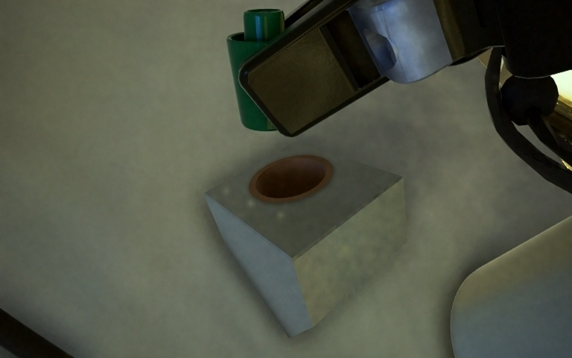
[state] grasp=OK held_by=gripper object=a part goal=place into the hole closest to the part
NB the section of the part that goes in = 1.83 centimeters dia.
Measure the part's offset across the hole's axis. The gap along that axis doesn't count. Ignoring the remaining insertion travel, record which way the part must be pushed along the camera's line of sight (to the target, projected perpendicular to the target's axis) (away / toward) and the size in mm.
Away, 4.3 mm
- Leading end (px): (269, 120)
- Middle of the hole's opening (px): (290, 176)
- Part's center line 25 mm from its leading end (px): (264, 22)
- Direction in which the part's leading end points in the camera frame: [0.02, 0.86, 0.51]
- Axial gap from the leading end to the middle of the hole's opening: 21.7 mm
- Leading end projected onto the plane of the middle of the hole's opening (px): (286, 184)
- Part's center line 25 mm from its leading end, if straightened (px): (242, 25)
